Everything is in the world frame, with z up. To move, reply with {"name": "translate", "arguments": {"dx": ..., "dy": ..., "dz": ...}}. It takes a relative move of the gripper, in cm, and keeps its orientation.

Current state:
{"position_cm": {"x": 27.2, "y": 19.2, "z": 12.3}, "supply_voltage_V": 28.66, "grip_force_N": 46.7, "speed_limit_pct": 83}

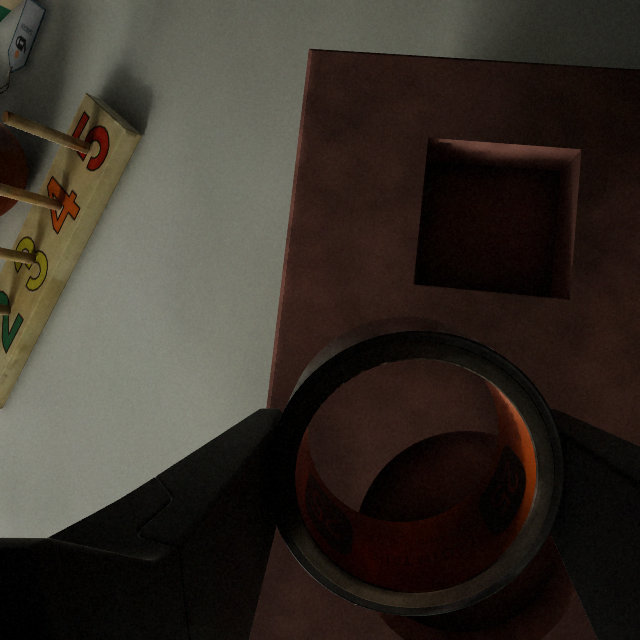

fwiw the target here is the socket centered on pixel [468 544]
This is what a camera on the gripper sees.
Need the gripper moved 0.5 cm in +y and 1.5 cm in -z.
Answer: {"name": "translate", "arguments": {"dx": 0.0, "dy": 0.5, "dz": -1.5}}
